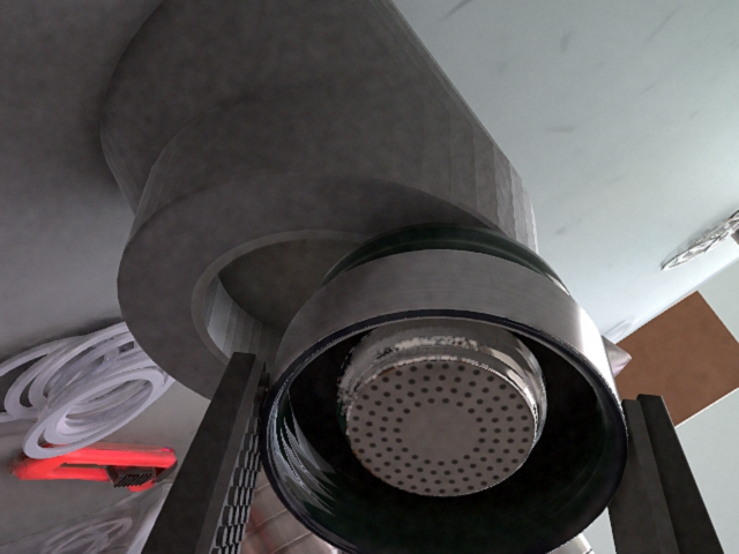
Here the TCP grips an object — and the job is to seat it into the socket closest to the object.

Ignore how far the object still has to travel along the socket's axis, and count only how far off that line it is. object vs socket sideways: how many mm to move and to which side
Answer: 25.6 mm, left
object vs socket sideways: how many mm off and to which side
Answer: 25.6 mm, right
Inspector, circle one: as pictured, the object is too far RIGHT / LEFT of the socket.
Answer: Right
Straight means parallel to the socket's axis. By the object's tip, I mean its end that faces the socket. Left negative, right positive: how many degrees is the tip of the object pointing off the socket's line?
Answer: 2°
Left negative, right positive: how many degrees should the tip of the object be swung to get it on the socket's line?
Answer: -2°
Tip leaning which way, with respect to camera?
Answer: Away from the camera.
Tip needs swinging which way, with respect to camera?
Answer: Toward the camera.
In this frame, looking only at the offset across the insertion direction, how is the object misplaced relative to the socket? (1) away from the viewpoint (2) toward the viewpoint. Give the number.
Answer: 2
